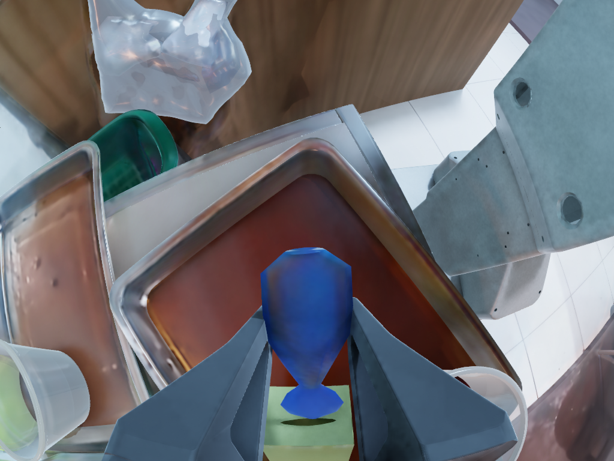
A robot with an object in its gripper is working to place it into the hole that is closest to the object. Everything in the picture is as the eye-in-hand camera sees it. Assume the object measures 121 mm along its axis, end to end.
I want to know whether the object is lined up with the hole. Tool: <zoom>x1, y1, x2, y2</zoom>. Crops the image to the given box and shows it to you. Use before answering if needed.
<zoom>210, 211, 460, 461</zoom>
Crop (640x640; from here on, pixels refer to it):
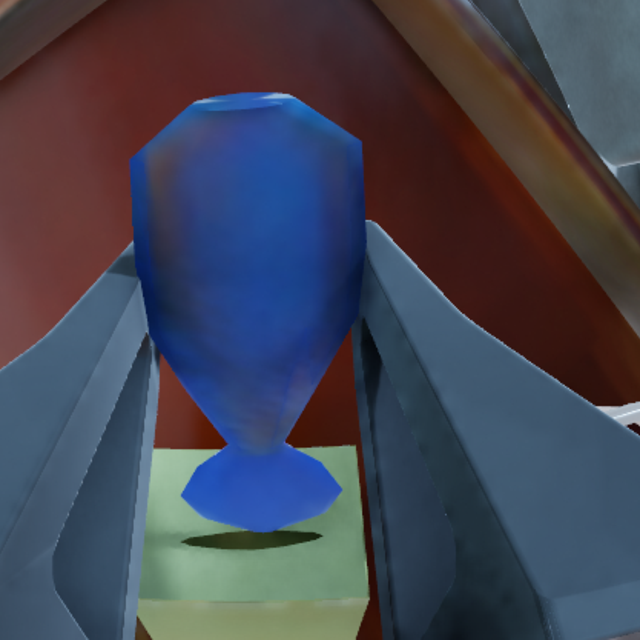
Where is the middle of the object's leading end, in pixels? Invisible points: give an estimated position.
(263, 526)
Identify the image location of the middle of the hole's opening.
(251, 540)
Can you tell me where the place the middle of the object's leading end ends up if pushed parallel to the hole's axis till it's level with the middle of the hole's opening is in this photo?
(265, 550)
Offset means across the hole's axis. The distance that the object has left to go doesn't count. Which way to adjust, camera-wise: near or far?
Far.
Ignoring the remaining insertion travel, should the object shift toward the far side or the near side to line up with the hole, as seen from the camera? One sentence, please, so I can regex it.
It should shift toward the far side.
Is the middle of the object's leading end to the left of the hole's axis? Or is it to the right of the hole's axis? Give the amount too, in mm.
right, 3.0 mm
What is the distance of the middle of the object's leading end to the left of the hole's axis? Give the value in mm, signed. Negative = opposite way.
-3.0
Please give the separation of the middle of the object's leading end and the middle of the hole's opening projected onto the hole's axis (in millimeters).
16.7 mm
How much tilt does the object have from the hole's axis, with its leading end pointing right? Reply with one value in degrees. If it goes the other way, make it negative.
0
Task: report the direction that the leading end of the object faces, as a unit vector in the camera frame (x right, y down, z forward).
[0.03, 0.84, 0.54]
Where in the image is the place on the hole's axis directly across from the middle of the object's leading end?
(249, 515)
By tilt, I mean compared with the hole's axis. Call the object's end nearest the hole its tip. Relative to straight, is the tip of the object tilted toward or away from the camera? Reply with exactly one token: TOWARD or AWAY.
AWAY
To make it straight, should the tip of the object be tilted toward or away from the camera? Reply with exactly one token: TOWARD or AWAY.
TOWARD
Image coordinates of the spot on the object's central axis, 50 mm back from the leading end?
(259, 429)
